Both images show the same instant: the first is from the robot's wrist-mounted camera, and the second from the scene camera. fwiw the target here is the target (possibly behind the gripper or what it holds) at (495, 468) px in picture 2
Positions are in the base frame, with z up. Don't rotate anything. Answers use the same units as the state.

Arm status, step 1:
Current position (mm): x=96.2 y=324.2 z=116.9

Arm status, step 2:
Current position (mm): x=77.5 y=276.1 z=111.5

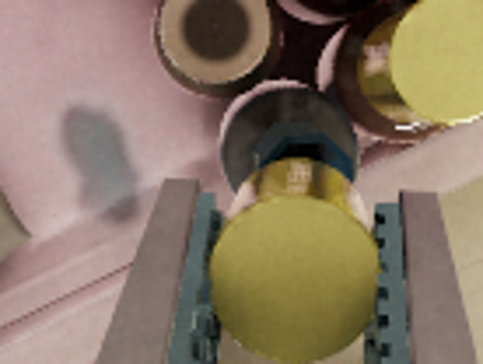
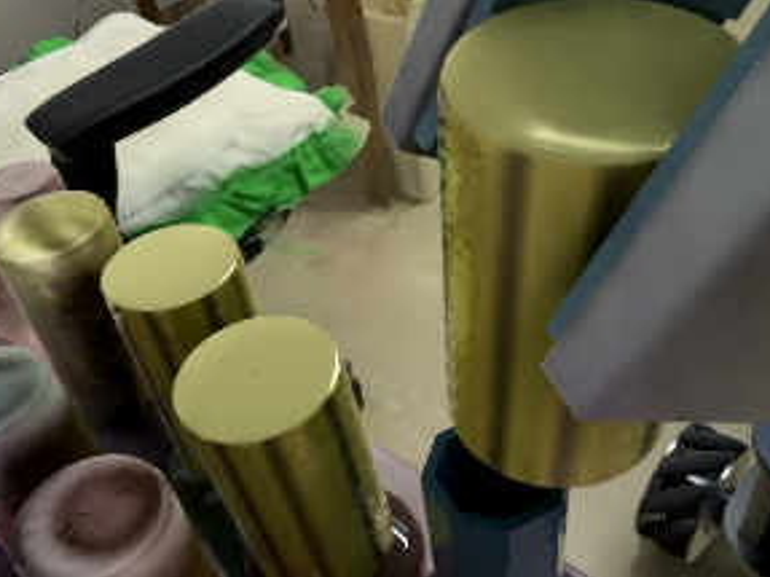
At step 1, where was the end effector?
x=96.2 y=324.2 z=116.9

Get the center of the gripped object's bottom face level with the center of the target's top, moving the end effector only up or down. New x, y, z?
x=77.5 y=276.1 z=100.9

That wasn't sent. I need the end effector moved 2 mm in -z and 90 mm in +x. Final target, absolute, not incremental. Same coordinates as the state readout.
x=167.5 y=276.1 z=109.5
